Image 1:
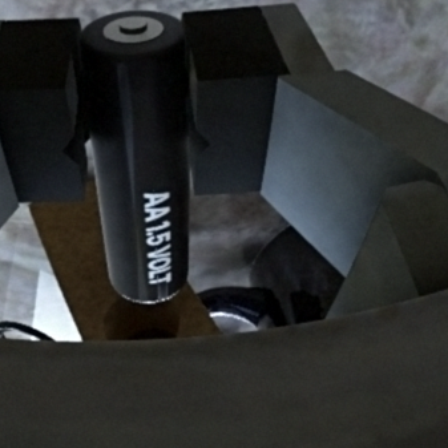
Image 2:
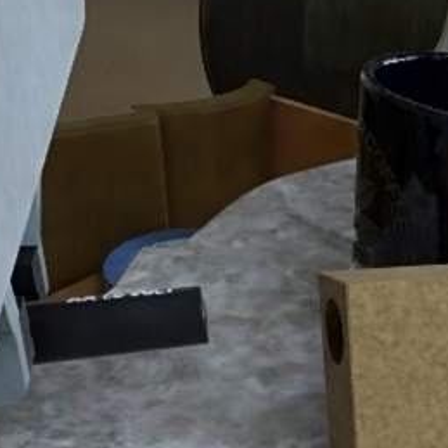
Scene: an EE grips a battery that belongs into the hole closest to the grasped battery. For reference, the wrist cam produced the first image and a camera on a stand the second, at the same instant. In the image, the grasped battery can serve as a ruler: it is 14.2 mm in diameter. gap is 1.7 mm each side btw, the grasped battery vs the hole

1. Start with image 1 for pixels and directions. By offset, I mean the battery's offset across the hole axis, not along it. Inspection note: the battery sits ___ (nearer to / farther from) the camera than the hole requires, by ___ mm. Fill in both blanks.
Nearer to, 5.7 mm
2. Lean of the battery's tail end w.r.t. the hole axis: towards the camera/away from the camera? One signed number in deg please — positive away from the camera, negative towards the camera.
4
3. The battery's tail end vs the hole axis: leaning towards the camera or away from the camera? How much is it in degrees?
Away, 4 degrees
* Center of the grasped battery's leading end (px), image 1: [149, 274]
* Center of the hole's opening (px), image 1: [141, 322]
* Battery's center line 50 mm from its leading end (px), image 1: [132, 25]
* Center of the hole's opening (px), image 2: [334, 331]
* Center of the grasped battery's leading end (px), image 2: [206, 314]
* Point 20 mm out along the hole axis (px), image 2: [252, 339]
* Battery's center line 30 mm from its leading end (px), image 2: [63, 330]
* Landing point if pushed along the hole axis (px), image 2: [330, 305]
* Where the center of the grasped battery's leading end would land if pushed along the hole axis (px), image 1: [164, 338]
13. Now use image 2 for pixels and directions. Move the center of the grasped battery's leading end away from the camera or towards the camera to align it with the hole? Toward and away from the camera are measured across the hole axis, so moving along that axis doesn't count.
Towards
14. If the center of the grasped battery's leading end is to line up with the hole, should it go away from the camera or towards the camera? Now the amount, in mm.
Towards, 1.5 mm
